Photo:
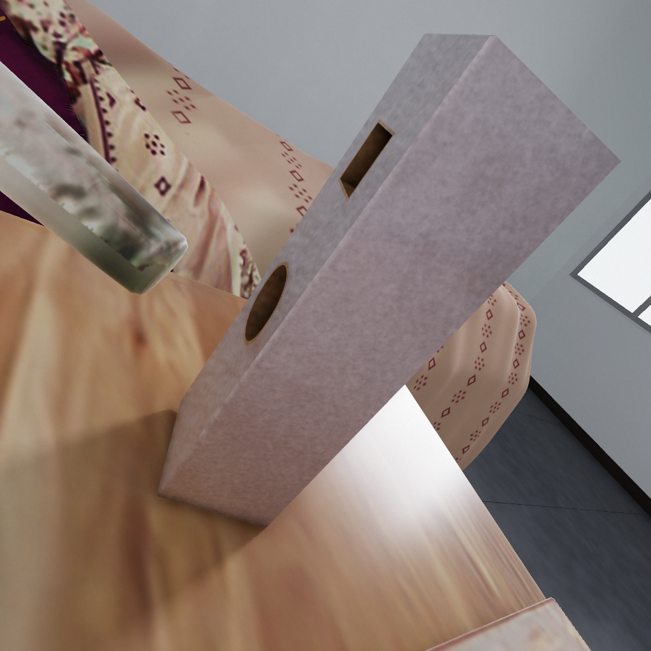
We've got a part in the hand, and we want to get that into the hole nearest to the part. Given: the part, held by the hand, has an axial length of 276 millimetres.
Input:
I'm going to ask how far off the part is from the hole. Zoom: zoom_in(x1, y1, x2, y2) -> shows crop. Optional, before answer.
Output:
zoom_in(0, 60, 400, 460)
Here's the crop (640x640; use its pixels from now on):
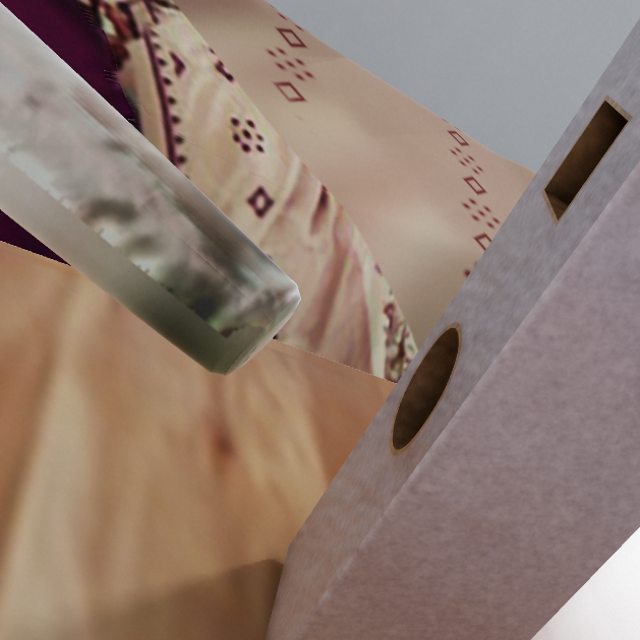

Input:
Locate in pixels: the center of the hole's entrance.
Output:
(424, 387)

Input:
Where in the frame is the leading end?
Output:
(267, 339)

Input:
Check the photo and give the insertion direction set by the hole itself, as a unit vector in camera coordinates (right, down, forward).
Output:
[0.82, 0.43, 0.38]

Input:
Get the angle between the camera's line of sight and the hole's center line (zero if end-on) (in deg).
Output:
76°

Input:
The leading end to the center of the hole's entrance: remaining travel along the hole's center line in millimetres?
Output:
30 mm

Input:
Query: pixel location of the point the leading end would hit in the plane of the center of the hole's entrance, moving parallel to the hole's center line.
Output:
(403, 406)

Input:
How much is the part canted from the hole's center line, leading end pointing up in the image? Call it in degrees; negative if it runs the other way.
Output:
-15

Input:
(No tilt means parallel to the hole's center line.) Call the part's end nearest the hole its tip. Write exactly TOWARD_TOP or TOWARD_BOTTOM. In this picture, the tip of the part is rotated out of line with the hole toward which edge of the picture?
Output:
TOWARD_BOTTOM

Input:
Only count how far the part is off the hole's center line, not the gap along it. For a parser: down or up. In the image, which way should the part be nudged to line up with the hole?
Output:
up

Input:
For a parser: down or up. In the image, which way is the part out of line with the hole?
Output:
down

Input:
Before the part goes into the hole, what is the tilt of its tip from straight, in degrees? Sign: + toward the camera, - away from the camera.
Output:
+7°

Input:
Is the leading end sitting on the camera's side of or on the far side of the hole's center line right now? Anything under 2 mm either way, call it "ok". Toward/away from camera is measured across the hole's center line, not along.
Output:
Far side

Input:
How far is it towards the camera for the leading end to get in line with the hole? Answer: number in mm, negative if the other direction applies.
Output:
9

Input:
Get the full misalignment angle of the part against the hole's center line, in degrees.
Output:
17°
